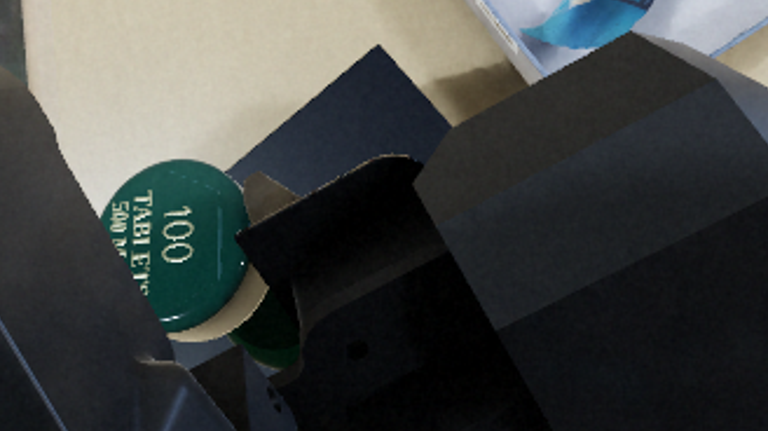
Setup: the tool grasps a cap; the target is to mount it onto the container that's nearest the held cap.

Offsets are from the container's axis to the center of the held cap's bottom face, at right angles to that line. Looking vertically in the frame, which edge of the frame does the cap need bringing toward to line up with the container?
The bottom edge
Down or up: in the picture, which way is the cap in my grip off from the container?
up
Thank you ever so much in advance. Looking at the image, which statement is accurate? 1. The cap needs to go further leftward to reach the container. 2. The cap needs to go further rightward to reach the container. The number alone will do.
2
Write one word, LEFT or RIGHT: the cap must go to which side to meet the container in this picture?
RIGHT
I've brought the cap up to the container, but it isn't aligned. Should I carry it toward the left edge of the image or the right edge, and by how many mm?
The right edge, 11 mm
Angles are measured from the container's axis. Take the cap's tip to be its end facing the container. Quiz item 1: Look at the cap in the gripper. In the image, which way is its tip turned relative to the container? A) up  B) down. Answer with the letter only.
B
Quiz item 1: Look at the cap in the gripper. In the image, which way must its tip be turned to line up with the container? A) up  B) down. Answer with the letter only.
A
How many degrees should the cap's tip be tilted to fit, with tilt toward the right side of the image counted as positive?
-7°
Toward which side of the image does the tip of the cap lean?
Right
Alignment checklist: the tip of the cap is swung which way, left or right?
right
